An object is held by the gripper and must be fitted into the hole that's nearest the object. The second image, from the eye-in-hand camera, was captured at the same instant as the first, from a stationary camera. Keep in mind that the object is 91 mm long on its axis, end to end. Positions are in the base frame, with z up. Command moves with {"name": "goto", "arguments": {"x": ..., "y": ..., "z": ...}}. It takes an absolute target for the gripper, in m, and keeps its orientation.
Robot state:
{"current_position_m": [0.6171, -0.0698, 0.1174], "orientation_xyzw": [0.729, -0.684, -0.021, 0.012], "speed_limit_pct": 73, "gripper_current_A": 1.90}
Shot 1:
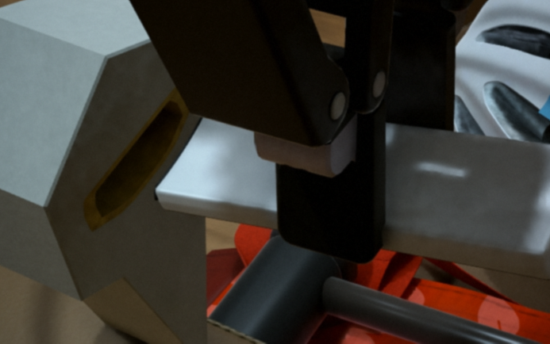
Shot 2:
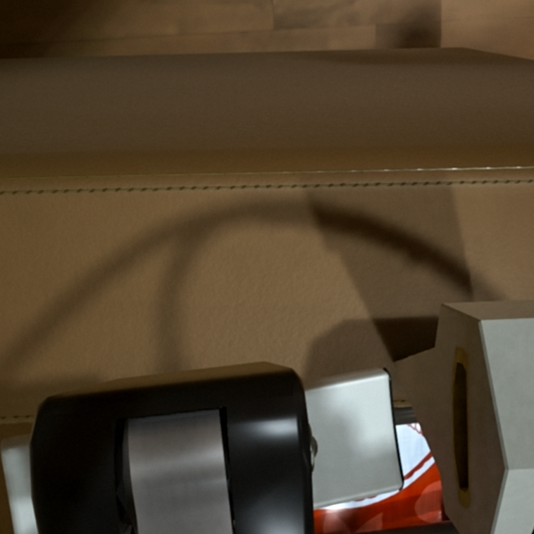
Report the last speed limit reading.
73%
